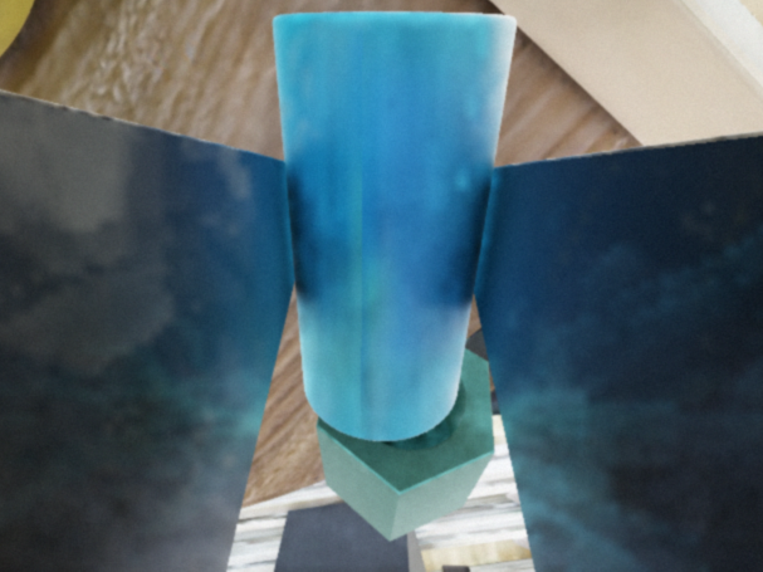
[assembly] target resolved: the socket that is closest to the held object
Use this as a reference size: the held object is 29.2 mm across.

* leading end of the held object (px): (380, 379)
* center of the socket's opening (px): (407, 391)
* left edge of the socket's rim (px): (350, 382)
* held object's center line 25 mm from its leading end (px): (384, 265)
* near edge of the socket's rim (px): (401, 449)
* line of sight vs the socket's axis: 28.9 deg
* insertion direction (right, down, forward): [0.00, 0.70, 0.71]
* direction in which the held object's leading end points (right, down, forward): [-0.01, 0.87, 0.49]
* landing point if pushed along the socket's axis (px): (376, 438)
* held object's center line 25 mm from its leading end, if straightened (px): (385, 293)
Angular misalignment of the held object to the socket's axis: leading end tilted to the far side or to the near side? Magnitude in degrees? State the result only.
15.8 deg to the near side
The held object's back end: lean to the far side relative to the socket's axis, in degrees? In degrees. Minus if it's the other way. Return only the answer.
15.8
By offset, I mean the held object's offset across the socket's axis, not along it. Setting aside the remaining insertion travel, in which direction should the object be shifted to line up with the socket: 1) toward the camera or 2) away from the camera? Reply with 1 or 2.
2
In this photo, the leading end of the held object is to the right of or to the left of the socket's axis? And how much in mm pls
6.3 mm left
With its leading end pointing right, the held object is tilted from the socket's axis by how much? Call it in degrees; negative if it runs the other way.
2.4
